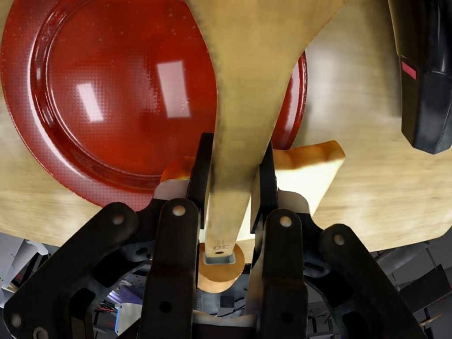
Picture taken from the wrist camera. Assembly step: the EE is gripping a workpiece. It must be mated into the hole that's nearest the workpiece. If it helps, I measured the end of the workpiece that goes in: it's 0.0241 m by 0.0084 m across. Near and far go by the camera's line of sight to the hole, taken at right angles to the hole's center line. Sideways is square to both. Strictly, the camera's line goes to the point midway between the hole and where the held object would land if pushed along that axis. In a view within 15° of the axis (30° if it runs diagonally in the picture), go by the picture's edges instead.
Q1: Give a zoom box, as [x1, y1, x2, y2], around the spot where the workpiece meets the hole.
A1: [170, 170, 290, 290]
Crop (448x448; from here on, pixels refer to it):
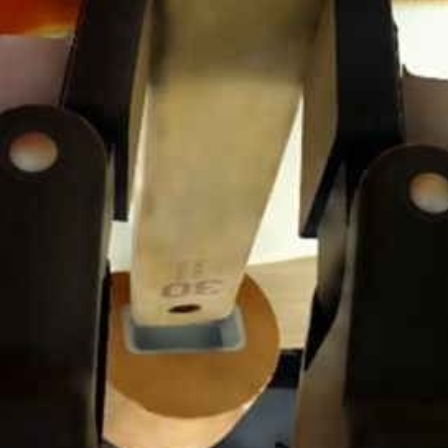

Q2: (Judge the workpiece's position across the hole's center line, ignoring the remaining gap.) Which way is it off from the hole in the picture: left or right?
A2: Left

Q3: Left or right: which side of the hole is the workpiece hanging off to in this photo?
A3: left

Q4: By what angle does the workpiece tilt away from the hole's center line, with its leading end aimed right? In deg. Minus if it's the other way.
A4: 4

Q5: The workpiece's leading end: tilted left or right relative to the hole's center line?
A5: Right

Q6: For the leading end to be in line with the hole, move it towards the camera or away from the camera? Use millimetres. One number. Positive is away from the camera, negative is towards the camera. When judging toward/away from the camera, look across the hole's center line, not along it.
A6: 4.3

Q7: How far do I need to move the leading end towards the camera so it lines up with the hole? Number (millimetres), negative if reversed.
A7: -4.3

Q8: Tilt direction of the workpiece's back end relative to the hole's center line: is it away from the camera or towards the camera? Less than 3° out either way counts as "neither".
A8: Towards

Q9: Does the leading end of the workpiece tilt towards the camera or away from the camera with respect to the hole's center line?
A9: Away

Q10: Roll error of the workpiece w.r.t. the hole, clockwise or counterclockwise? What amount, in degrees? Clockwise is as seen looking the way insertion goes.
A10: Clockwise, 1°
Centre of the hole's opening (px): x=184, y=326
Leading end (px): x=180, y=310
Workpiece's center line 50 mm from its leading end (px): x=192, y=240
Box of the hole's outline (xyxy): [127, 303, 240, 350]
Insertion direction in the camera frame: [-0.25, 0.73, 0.64]
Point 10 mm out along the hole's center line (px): x=193, y=309
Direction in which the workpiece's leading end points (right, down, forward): [-0.08, 0.60, 0.80]
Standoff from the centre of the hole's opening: 13.8 mm
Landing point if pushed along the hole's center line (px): x=168, y=334
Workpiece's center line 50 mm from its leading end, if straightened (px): x=236, y=199
